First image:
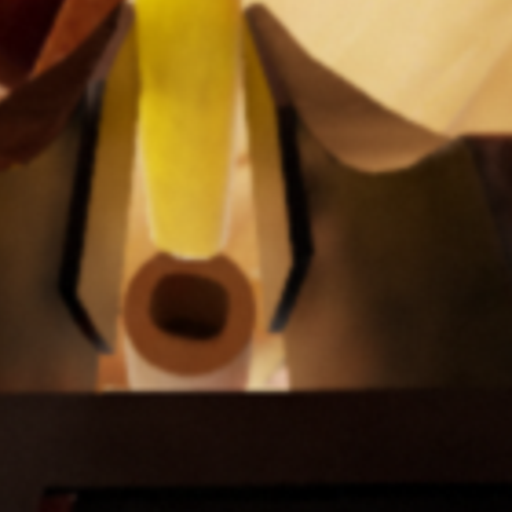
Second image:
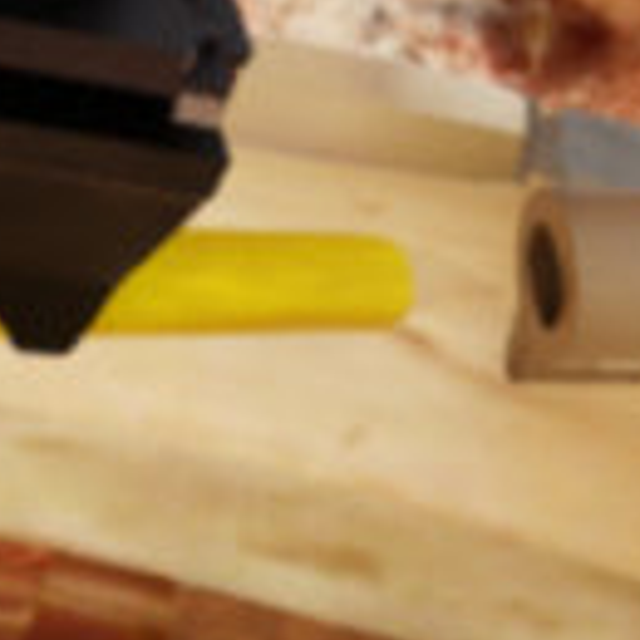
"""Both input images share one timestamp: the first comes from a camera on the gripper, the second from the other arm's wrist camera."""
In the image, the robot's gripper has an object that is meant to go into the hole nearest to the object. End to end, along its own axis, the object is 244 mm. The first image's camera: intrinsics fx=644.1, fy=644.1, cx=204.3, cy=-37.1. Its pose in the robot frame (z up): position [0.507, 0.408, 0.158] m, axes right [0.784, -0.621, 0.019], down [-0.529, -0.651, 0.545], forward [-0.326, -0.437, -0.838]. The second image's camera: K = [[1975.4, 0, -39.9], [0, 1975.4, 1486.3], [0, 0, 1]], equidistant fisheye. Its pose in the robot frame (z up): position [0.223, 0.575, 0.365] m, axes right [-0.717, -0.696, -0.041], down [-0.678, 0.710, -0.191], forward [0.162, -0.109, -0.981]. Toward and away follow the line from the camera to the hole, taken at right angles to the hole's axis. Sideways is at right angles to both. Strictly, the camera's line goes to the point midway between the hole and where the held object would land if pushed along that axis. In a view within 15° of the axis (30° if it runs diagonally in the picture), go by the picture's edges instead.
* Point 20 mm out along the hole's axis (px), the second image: [462, 275]
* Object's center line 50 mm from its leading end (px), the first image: [188, 132]
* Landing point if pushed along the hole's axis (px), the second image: [543, 283]
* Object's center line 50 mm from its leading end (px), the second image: [191, 282]
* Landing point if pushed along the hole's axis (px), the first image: [189, 297]
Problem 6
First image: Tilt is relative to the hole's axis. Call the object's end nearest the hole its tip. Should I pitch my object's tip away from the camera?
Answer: No.
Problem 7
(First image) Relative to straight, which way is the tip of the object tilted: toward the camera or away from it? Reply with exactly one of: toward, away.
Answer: away
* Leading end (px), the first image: [189, 237]
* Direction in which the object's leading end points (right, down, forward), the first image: [-0.01, 0.80, 0.61]
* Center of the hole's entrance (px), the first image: [189, 305]
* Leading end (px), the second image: [407, 284]
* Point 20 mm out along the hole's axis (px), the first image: [189, 269]
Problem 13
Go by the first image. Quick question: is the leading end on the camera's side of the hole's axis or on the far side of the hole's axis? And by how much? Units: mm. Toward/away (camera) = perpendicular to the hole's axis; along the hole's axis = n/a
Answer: Far side, 2.4 mm
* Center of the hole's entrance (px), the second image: [545, 275]
